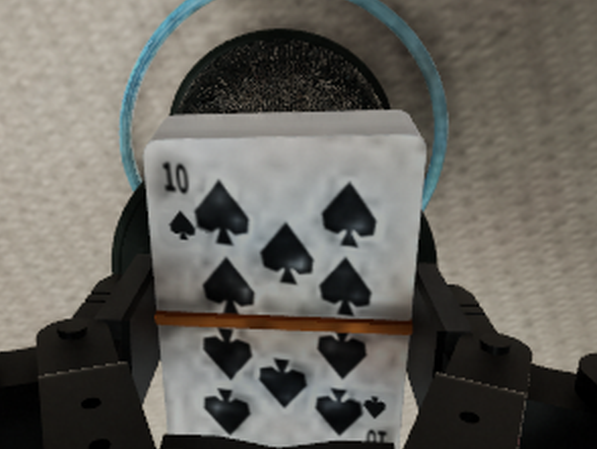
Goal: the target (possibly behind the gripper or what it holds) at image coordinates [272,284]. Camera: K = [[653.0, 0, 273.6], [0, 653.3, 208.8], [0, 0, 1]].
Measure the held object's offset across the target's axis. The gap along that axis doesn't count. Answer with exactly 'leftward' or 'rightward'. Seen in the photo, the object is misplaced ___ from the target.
rightward

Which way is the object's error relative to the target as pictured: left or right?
Right

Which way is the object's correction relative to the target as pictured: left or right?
Left

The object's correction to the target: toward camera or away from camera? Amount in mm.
Away from camera, 7.7 mm.

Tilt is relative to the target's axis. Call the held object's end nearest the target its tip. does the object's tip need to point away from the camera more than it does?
no

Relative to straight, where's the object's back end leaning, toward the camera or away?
It's leaning toward the camera.
